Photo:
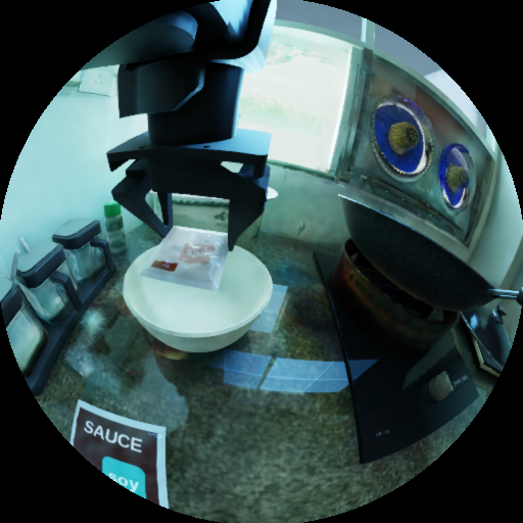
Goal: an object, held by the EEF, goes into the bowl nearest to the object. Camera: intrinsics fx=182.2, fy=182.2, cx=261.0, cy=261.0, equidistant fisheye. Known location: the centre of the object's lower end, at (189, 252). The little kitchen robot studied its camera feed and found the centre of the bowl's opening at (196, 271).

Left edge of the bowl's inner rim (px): (127, 272)
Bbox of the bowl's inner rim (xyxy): [125, 239, 269, 331]
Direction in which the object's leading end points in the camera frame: [-0.17, 0.72, 0.68]
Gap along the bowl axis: 33.8 mm
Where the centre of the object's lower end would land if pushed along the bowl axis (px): (191, 282)
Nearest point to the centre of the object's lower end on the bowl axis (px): (196, 242)
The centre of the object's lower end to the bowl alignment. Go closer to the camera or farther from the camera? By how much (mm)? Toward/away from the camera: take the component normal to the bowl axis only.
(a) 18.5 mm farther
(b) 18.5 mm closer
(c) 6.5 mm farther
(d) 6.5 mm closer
a
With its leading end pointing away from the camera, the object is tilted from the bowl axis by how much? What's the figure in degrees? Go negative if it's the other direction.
+11
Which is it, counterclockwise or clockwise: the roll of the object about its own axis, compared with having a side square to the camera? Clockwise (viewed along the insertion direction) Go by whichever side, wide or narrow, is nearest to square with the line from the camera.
Clockwise
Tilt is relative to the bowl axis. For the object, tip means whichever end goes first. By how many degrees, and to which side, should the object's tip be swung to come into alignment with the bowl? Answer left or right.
4 degrees, left
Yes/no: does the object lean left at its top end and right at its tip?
yes
